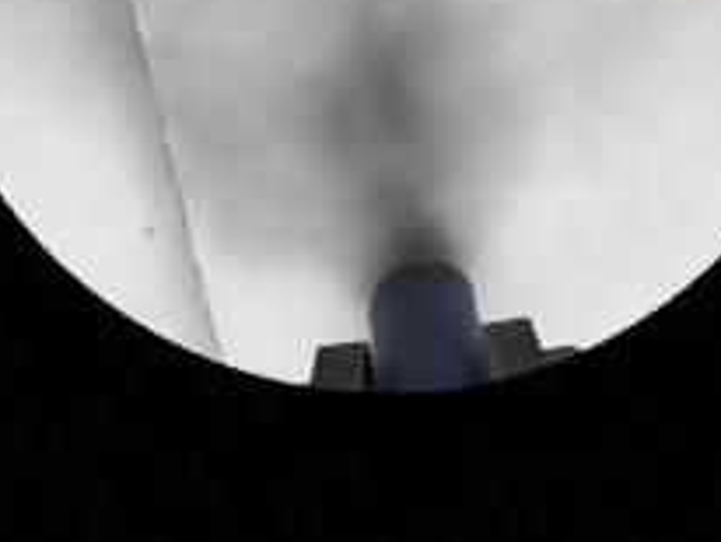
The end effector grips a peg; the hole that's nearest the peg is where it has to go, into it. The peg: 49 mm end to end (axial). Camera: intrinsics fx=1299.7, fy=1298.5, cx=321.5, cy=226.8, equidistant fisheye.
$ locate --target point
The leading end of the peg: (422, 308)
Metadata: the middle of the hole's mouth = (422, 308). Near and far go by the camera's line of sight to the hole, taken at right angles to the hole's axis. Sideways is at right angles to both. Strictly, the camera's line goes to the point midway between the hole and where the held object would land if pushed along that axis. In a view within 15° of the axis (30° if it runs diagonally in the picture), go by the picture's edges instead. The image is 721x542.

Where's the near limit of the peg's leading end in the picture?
(405, 264)

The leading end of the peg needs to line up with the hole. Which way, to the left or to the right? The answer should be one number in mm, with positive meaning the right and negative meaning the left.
0.0

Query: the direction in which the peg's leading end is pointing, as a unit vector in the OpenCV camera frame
[0.01, -0.45, 0.89]

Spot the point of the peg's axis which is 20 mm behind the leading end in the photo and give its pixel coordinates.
(430, 383)

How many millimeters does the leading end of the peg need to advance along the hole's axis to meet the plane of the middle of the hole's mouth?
2.7 mm

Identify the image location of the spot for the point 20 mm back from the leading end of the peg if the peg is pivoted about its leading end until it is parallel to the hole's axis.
(457, 393)

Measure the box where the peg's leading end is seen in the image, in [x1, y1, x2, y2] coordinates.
[368, 261, 476, 353]

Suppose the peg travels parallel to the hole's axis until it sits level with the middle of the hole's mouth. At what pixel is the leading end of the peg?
(418, 298)

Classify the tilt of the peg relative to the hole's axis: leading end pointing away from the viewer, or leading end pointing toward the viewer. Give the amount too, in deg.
away, 10 degrees

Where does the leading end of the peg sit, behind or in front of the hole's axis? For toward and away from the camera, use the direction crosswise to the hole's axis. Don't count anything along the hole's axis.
in front

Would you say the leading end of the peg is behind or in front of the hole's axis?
in front
